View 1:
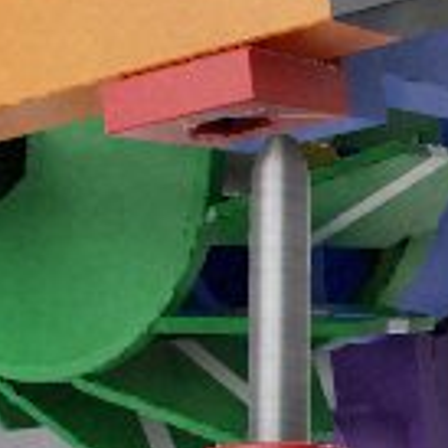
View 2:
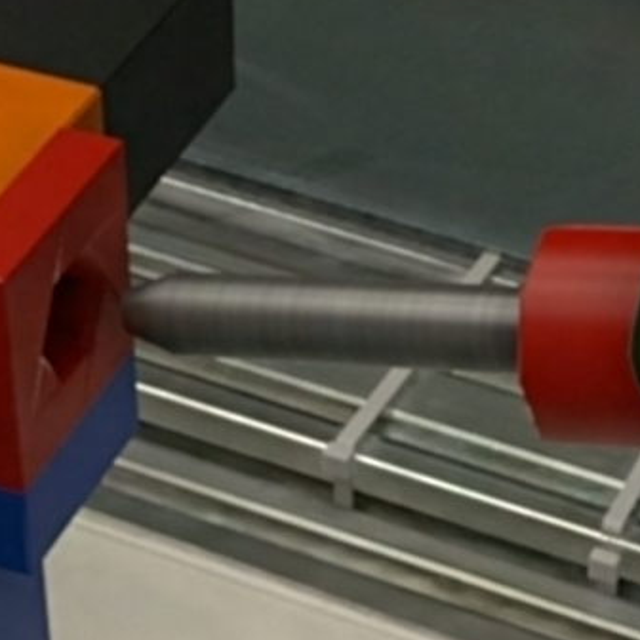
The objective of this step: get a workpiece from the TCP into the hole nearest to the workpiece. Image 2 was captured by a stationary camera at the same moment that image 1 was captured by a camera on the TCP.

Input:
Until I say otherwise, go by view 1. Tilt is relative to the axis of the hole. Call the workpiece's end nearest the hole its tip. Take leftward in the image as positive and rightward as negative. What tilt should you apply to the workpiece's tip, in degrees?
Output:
7°
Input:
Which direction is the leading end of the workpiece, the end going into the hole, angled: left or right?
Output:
right
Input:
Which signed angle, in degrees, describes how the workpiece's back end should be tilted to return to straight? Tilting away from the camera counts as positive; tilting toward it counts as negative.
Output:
+11°
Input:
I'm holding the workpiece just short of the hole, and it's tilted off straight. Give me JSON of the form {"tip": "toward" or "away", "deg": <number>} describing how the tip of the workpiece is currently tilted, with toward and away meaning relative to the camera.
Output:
{"tip": "away", "deg": 11}
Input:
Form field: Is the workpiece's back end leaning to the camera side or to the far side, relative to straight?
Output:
The back end leans 11° to the camera side.
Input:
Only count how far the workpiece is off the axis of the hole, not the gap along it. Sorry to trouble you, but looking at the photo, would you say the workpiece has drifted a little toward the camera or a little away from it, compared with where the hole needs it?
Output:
toward
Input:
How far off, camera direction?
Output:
0.7 mm too close to the camera.
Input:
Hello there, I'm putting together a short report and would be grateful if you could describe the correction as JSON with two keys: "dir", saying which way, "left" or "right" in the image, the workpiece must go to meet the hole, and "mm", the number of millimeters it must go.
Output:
{"dir": "left", "mm": 4.9}
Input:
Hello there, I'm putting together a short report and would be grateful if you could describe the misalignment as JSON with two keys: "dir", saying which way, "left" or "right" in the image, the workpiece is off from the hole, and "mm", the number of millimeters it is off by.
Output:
{"dir": "right", "mm": 4.9}
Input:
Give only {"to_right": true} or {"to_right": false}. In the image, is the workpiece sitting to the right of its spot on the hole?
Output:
{"to_right": true}
